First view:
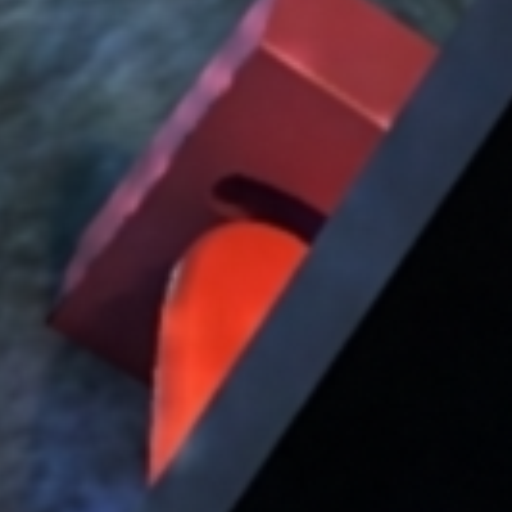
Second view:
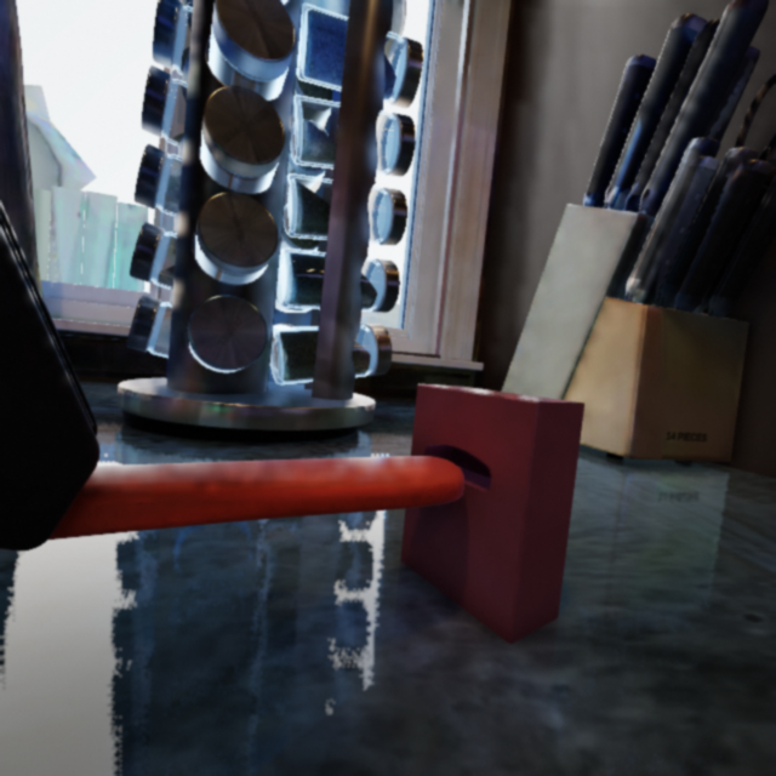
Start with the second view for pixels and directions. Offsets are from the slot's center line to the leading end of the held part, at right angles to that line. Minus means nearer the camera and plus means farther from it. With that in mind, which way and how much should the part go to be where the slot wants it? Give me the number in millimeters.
-1.8 mm

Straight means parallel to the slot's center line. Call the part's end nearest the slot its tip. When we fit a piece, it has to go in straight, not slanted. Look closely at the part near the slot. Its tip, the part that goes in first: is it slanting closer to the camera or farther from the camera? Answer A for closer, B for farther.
B

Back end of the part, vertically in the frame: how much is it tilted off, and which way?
2°, up

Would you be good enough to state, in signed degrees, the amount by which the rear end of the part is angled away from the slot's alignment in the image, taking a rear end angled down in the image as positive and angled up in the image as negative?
-2°

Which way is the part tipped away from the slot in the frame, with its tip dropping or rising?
dropping

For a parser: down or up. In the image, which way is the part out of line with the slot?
down
